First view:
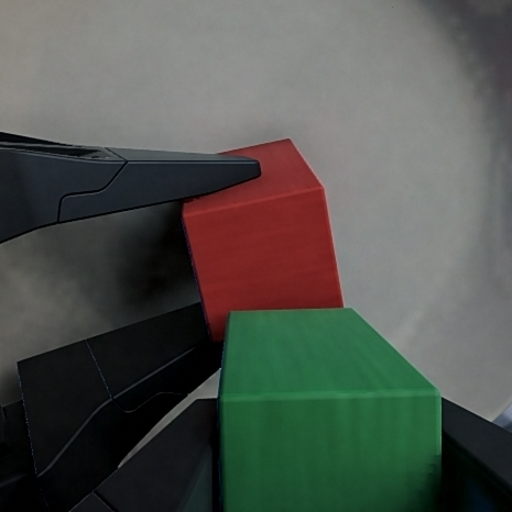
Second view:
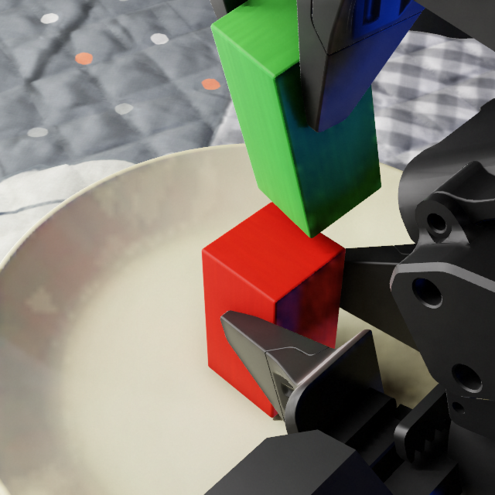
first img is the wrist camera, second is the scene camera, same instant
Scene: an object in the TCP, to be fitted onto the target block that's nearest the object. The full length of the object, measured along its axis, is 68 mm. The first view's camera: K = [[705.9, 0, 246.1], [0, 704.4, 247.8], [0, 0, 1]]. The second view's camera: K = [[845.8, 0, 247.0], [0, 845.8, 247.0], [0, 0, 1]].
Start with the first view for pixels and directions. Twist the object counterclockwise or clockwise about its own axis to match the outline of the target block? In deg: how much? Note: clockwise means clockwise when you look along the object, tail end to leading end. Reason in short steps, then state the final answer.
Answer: Across its leading end, its midline runs from x=229, y=374 to x=355, y=370
Matched to the target block, that would run from x=230, y=385 to x=354, y=359
So it's rolled about 10° clockwise
Final answer: Counterclockwise, 10°

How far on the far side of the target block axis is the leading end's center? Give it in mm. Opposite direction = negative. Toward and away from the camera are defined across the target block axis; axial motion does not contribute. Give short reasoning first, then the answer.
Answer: The first view: leading end at x=292, y=372, target block at x=265, y=267
The second view: leading end at x=319, y=188, target block at x=273, y=248
Let g be the gap along the axis, d the offset away from the first view's camera, and s the offset to the right in the first view
s ≈ 0.7 mm
In the first view it looks 23.7 mm out along the axis: 0.37 g + 0.93 d - 0.01 s = 23.7
In the second view it looks 19.3 mm out along the axis: 0.71 g + 0.53 d + 0.46 s = 19.3
Solving: g = 11.0 mm, d = 21.1 mm
Final answer: 21.1

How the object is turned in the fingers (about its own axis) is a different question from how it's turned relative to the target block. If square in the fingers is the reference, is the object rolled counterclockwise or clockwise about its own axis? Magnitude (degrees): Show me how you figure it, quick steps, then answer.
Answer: Across its leading end, its midline runs from x=229, y=374 to x=355, y=370
Square in the fingers, that would run from x=229, y=374 to x=355, y=369
So it's rolled about 1° clockwise
Final answer: Clockwise, 1°

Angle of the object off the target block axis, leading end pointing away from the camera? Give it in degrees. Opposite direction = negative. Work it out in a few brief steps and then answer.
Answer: If it were straight, the object would be seen about 30° from end-on
It's seen about 14° from end-on
Its tail end leans 30 - 14 = 16° closer to the camera, so its leading end points farther from the camera
Final answer: 16
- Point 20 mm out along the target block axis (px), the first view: x=273, y=304
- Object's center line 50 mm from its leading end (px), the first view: x=316, y=453
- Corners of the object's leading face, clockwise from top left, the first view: x=227, y=310, x=354, y=306, x=356, y=433, x=230, y=436
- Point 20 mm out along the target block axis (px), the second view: x=275, y=199
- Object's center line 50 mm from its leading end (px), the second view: x=295, y=72
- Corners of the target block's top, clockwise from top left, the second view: x=199, y=248, x=271, y=198, x=347, y=248, x=275, y=303
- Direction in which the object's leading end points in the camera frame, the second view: [0.19, 0.55, 0.81]
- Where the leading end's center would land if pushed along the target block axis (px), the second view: x=316, y=213
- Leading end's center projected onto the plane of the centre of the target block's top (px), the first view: x=287, y=349
